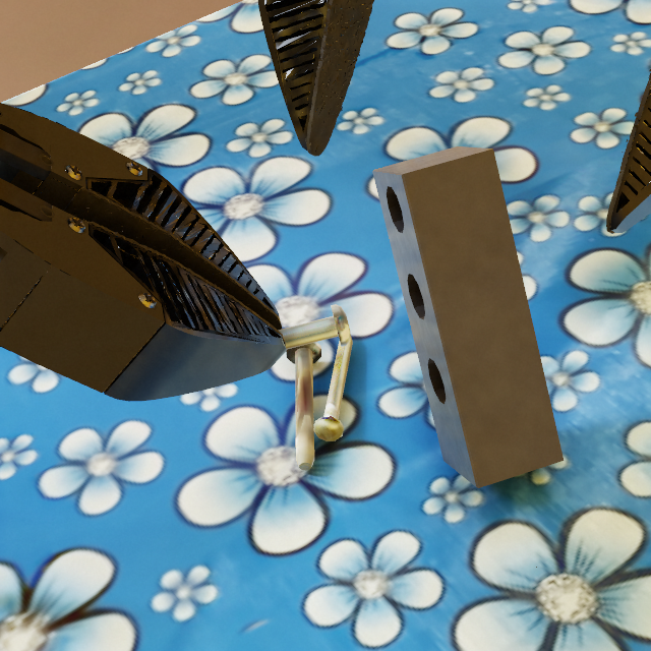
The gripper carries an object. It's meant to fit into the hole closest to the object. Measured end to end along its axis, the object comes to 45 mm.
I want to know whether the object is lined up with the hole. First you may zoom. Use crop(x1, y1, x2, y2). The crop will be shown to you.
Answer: crop(290, 220, 490, 420)
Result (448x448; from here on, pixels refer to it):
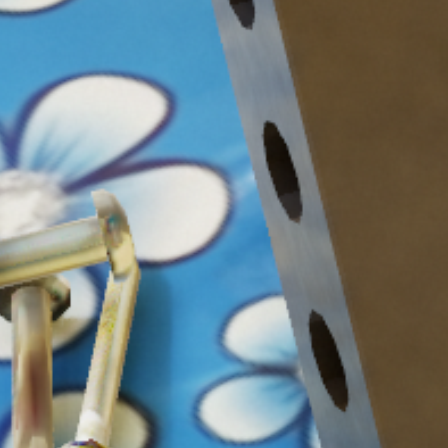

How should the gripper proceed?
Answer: Tilt the object's back end 2° down in the image and 10° toward the camera, pivoting on its leading end. Move the object 1.6 mm up in the image and 1.3 mm toward the camera. Then push it straight in.
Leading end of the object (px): [130, 230]
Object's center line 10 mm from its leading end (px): [50, 251]
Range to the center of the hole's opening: 36.7 cm
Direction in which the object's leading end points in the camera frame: [0.97, -0.25, 0.00]
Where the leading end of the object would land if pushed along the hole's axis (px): [283, 185]
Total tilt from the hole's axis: 10°
